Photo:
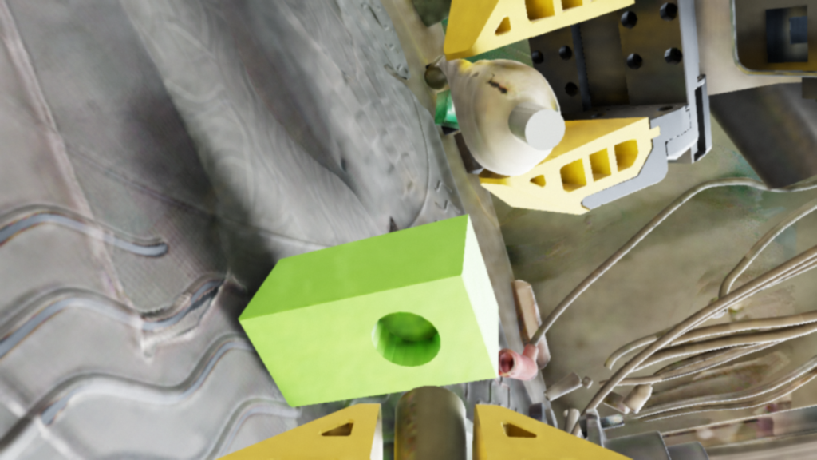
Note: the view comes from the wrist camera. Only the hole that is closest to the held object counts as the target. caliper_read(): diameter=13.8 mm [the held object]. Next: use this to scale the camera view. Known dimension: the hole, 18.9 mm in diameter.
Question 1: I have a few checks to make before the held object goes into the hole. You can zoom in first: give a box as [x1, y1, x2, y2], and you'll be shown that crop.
[270, 130, 600, 460]
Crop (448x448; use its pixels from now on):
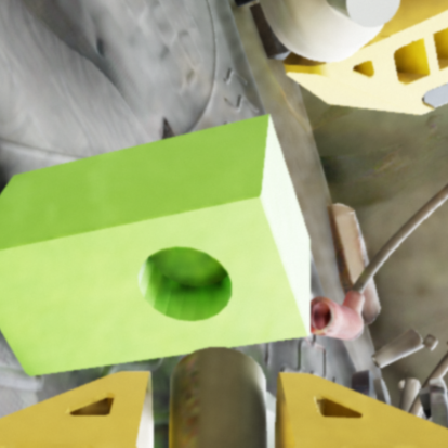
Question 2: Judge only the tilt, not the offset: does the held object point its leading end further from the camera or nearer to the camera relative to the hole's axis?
Further
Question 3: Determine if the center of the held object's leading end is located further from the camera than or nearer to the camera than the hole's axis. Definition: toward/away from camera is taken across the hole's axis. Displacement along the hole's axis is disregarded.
Nearer
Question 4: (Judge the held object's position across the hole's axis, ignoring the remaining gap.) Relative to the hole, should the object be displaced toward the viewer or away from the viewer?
Away from the viewer
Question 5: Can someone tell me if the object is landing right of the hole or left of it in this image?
It's landing right of it.
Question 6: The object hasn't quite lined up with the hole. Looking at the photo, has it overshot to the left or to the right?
It has overshot to the right.
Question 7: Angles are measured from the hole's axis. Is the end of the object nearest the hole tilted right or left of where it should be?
left
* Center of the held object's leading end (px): (217, 381)
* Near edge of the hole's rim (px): (191, 247)
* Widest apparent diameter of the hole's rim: 94 px
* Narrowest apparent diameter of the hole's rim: 72 px
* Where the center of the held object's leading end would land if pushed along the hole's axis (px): (238, 238)
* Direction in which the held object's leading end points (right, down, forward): [0.03, -0.44, 0.89]
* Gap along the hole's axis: 34.5 mm
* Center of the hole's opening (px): (184, 285)
